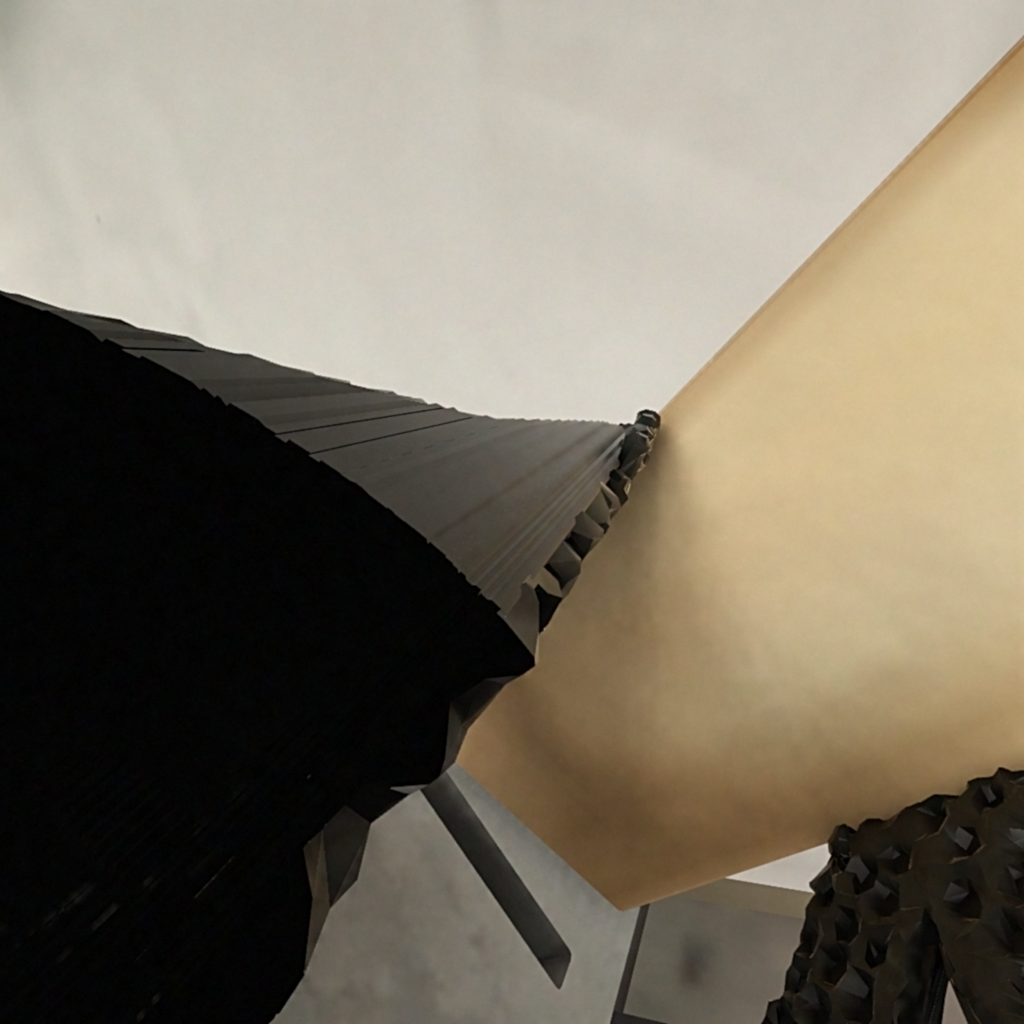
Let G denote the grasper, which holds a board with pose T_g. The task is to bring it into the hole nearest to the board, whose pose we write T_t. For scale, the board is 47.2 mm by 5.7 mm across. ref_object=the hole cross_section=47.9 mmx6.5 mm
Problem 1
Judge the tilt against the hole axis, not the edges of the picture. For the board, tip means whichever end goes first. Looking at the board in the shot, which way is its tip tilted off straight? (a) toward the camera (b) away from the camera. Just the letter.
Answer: b
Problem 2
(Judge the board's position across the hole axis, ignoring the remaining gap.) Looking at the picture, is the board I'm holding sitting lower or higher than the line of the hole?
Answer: higher
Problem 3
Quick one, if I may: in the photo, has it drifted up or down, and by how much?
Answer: Up, 5.6 mm
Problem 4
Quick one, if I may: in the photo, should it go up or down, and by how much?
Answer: Down, 5.6 mm
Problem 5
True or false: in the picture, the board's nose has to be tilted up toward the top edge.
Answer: True
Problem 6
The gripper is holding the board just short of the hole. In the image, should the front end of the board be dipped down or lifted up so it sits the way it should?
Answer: up
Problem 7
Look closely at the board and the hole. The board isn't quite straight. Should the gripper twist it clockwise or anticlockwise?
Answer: clockwise
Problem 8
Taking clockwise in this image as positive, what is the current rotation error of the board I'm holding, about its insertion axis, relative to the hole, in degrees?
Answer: -7°
